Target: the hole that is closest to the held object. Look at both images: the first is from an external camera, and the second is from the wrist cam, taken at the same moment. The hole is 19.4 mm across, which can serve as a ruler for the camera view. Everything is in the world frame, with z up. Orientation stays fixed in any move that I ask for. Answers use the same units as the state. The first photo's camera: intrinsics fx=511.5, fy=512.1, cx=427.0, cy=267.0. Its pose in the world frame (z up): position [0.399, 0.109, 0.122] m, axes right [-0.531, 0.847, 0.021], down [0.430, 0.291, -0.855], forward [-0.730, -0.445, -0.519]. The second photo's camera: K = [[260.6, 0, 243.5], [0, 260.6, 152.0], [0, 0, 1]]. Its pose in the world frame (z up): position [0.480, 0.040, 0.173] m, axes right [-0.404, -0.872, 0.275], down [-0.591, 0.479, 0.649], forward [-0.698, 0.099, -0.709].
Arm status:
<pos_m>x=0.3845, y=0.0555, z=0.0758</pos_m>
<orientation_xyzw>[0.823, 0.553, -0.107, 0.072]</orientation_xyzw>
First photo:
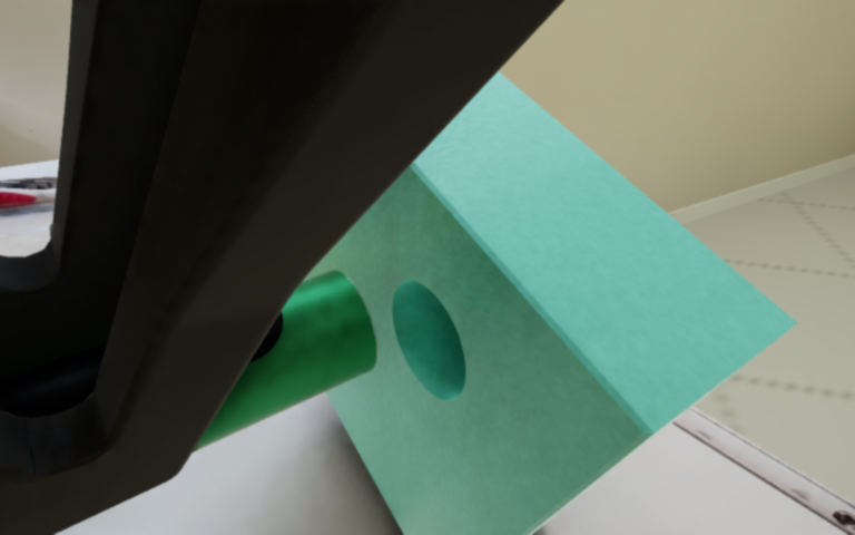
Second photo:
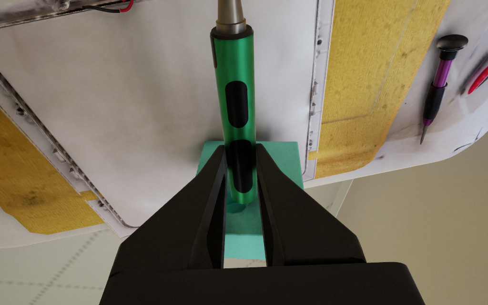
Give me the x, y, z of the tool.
x=0.3845, y=0.0555, z=0.0758
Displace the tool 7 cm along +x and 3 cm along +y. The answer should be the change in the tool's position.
x=0.0700, y=0.0300, z=0.0000
